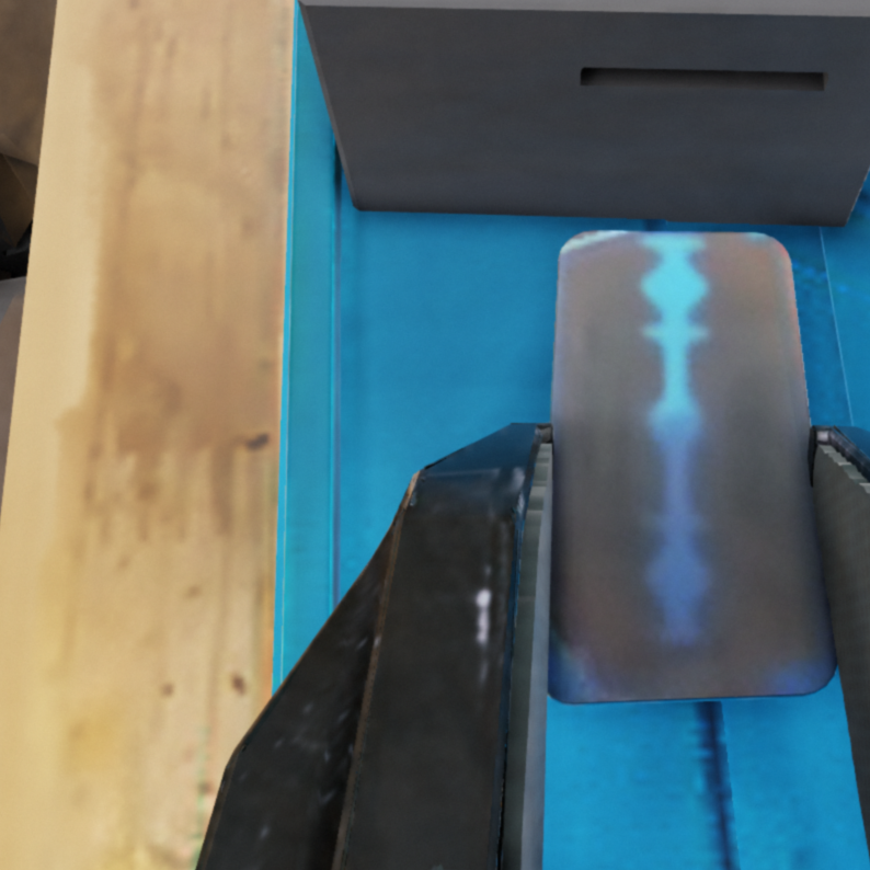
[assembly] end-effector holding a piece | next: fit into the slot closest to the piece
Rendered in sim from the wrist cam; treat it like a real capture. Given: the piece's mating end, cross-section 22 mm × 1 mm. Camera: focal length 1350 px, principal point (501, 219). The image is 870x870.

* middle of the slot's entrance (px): (703, 79)
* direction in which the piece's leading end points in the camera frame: [0.05, -0.86, 0.51]
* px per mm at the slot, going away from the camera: 5.6
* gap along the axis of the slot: 18.8 mm
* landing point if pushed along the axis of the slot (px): (671, 58)
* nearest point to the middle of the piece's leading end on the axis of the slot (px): (708, 250)

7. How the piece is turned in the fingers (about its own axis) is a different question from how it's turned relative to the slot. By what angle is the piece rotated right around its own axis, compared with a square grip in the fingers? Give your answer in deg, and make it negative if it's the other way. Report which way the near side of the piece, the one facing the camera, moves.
0

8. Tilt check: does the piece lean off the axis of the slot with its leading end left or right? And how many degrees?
0°

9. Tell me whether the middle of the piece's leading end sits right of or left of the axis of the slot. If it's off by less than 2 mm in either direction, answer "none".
left

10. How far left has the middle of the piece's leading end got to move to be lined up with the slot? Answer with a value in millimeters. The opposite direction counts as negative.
-3.0

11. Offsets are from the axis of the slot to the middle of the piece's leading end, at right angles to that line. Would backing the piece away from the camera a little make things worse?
No

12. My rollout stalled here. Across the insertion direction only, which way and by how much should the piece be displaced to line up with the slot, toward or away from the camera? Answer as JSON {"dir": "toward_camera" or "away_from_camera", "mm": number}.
{"dir": "away_from_camera", "mm": 3.8}

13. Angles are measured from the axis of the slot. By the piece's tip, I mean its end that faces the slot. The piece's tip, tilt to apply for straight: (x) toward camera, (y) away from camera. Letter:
x

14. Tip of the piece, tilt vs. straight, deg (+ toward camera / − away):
-3°

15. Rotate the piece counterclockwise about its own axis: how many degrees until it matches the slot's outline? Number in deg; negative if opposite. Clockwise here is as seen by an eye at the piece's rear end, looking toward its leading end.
-1
